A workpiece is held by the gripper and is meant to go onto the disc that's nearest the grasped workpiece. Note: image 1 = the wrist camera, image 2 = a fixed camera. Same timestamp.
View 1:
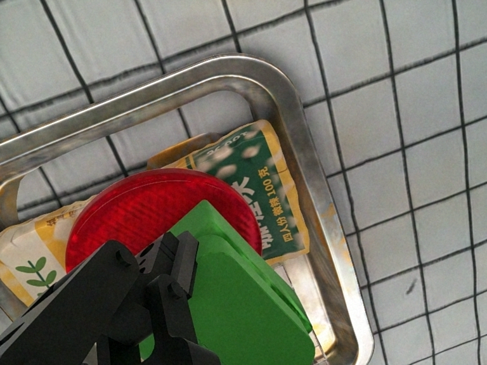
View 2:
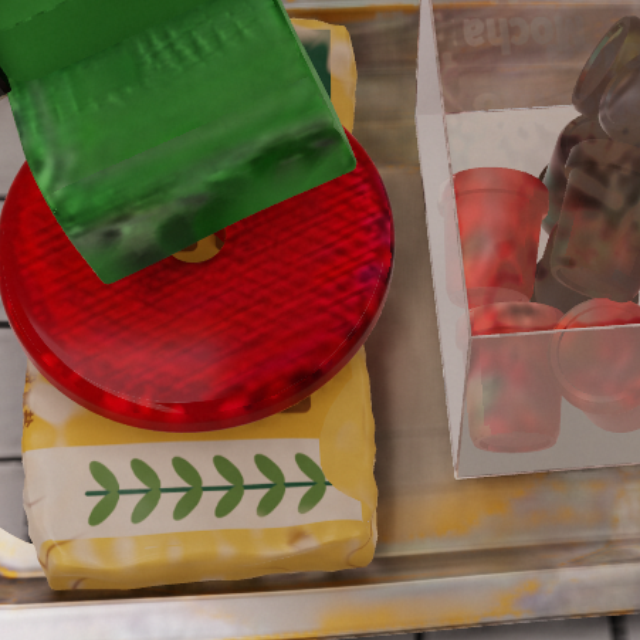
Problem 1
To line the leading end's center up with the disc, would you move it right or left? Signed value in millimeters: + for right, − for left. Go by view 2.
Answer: -3.7

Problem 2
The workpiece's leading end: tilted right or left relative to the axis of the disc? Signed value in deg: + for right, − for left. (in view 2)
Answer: 14

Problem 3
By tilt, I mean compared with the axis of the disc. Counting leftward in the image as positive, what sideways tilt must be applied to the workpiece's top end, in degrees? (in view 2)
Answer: -14°

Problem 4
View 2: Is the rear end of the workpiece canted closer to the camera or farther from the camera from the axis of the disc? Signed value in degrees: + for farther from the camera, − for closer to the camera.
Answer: 5

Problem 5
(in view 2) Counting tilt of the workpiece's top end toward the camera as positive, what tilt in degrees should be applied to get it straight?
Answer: 5°

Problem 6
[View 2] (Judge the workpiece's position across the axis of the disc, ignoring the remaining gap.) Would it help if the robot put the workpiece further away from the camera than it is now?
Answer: No

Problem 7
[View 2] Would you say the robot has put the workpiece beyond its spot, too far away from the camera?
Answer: Yes
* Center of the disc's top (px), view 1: (167, 264)
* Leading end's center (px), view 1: (200, 292)
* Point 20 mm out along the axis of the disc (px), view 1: (170, 289)
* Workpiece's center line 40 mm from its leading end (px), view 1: (209, 337)
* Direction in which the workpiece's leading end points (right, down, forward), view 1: [-0.17, -0.21, 0.96]
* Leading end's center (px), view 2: (193, 129)
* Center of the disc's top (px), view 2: (192, 235)
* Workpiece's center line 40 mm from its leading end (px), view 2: (134, 27)
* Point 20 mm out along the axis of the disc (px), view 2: (186, 193)
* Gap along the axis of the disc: 27.6 mm
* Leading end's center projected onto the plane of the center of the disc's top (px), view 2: (201, 189)
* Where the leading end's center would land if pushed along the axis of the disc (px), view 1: (193, 257)

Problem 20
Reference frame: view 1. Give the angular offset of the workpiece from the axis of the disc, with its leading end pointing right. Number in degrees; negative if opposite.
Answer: 1
